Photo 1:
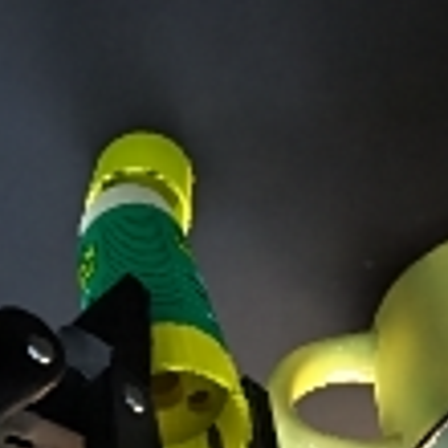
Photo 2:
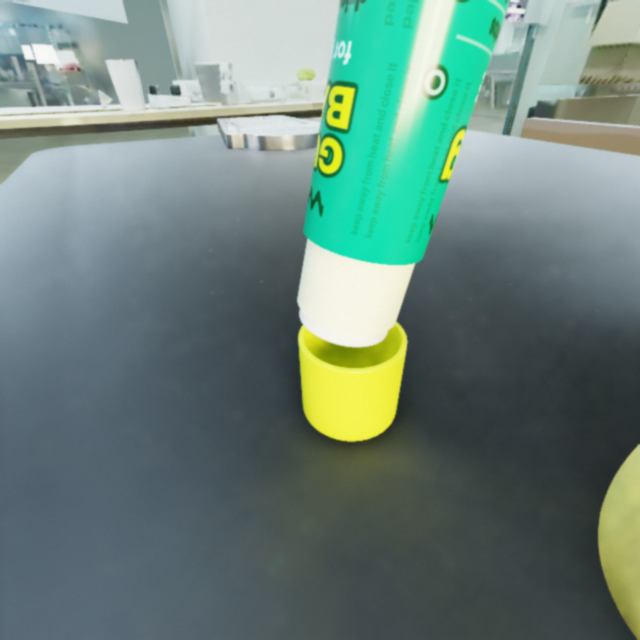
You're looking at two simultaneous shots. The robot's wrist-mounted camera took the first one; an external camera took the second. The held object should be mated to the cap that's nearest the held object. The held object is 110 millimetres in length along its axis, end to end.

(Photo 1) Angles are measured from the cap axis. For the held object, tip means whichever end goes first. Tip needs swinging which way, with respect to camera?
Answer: Toward the camera.
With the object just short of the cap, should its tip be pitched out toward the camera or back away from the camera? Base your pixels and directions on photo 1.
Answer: Out toward the camera
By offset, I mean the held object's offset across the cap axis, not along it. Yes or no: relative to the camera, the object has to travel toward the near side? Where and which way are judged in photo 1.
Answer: Yes
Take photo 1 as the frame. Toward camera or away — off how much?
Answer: 1.0 mm away from the camera.
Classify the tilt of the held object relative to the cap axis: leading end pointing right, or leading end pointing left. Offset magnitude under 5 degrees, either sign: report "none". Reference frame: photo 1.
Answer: left
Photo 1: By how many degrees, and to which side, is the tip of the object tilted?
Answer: 9° to the left
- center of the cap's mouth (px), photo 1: (137, 215)
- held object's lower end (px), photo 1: (126, 223)
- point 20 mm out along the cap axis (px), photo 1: (131, 248)
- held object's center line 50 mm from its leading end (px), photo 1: (142, 297)
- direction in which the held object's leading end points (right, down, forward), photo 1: [-0.07, -0.37, 0.93]
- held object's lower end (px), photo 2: (343, 322)
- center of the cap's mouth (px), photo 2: (352, 335)
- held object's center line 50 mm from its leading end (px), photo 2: (393, 119)
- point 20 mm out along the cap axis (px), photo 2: (355, 272)
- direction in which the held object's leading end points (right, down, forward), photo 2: [-0.18, 0.85, 0.50]
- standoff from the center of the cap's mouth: 4.5 mm
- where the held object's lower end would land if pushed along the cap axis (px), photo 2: (342, 335)
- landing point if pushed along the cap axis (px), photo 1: (128, 216)
